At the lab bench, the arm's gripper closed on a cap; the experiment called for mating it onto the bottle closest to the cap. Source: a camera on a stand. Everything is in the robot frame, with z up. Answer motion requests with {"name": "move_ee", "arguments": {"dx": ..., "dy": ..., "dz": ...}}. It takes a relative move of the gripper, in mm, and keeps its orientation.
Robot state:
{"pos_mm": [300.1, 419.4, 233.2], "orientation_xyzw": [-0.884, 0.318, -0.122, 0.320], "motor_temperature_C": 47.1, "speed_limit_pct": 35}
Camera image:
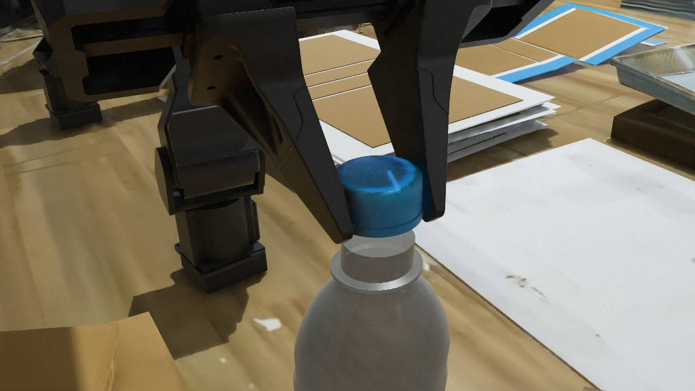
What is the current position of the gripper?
[300.1, 419.4, 233.2]

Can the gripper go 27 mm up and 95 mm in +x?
{"name": "move_ee", "arguments": {"dx": 95.0, "dy": 0.0, "dz": 27.0}}

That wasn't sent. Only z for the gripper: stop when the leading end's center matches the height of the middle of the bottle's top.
{"name": "move_ee", "arguments": {"dx": 0.0, "dy": 0.0, "dz": -8.0}}
